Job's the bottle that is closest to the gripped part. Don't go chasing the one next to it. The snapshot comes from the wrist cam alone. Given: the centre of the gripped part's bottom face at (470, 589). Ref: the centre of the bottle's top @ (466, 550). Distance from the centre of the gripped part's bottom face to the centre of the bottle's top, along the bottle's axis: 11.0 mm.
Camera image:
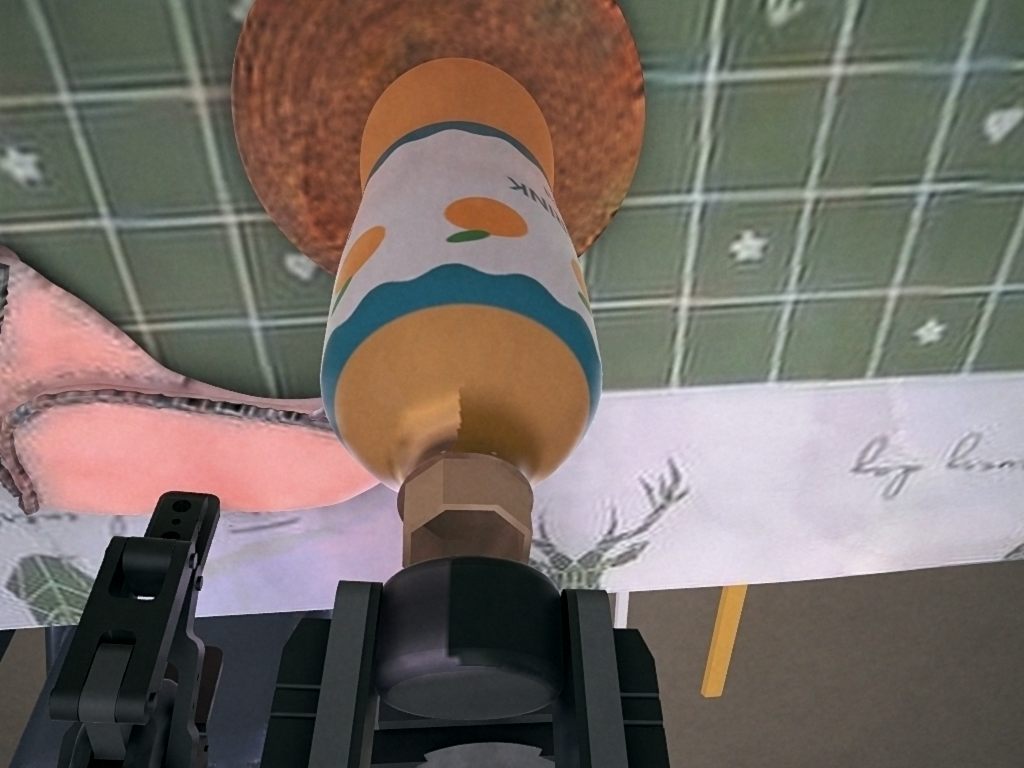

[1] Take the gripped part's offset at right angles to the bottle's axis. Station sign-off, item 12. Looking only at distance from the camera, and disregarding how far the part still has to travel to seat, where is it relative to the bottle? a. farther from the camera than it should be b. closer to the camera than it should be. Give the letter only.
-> b

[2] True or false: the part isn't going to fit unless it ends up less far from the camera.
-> False

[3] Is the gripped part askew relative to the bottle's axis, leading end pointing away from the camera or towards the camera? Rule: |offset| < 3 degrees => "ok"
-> Towards

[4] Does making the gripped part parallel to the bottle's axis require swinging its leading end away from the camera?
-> Yes

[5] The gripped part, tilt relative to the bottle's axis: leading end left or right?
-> Right

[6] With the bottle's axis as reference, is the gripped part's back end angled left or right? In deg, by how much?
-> Left, 2 degrees

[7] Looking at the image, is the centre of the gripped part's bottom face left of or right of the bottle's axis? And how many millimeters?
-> Right, 0.6 mm

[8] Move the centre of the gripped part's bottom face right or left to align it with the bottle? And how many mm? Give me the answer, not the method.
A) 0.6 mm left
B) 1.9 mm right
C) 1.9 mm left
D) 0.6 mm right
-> A
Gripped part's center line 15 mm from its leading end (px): (469, 679)
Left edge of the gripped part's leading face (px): (382, 589)
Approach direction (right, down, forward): [-0.06, -0.61, 0.79]
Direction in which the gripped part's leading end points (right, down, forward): [-0.01, -0.80, 0.61]
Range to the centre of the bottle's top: 15.4 cm
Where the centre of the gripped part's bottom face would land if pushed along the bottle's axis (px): (469, 539)
